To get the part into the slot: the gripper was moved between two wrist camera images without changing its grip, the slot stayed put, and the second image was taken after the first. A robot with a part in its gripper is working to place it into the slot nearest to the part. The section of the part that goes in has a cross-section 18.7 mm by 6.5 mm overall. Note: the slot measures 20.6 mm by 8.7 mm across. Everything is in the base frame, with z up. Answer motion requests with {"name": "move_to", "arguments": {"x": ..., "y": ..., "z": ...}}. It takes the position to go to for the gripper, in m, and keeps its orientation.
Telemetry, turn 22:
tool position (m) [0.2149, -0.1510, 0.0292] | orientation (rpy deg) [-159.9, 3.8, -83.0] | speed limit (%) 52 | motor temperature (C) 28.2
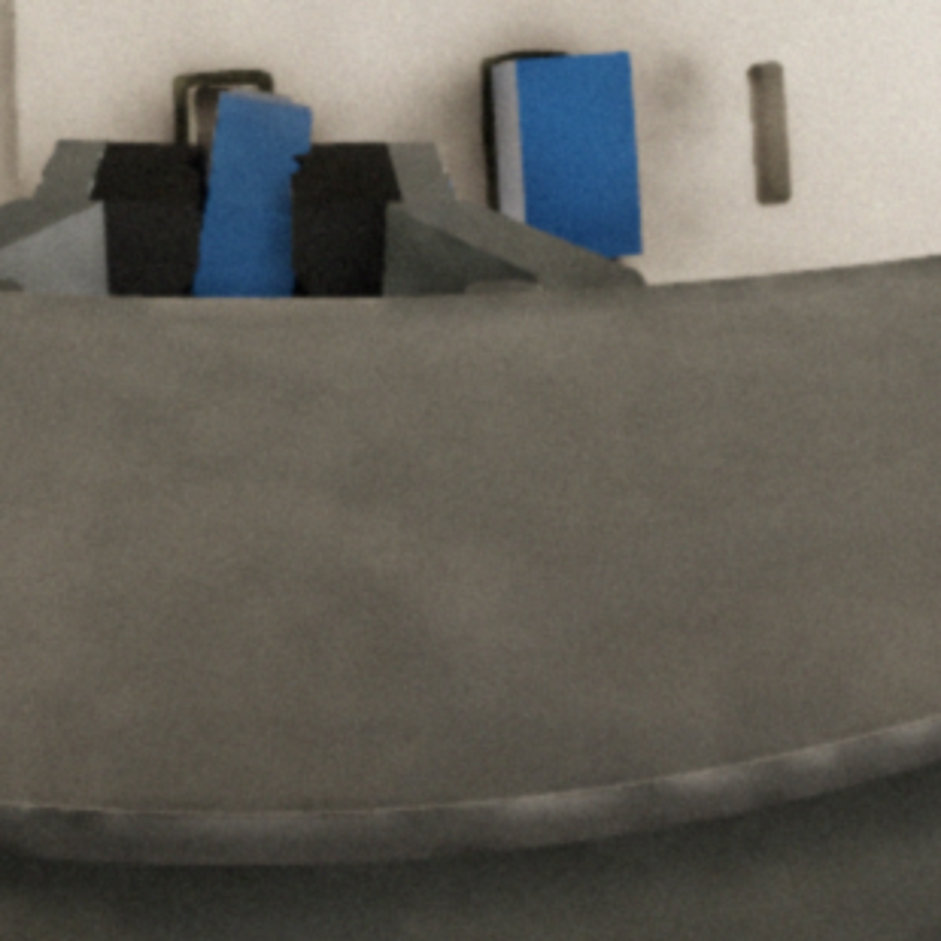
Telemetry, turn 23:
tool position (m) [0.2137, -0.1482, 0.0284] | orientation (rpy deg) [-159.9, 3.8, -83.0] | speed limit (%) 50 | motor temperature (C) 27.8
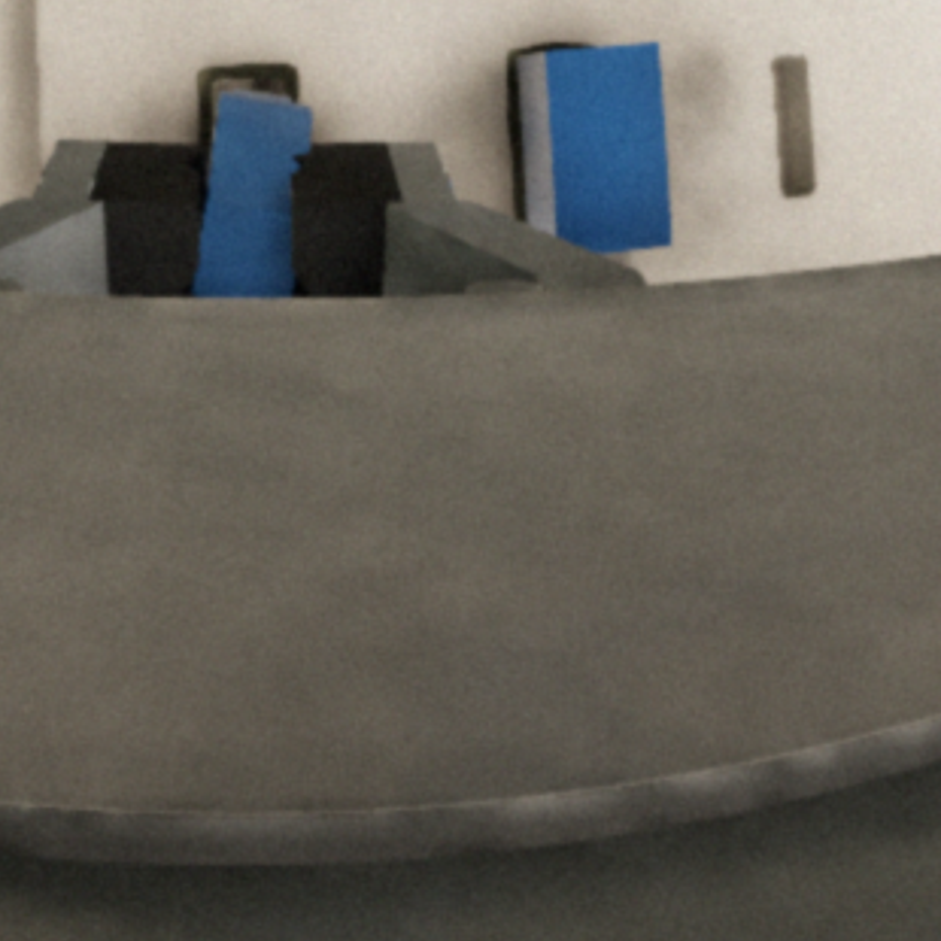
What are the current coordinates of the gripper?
[0.2137, -0.1482, 0.0284]
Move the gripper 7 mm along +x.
{"name": "move_to", "arguments": {"x": 0.2207, "y": -0.1482, "z": 0.0284}}
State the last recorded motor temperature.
27.8 C
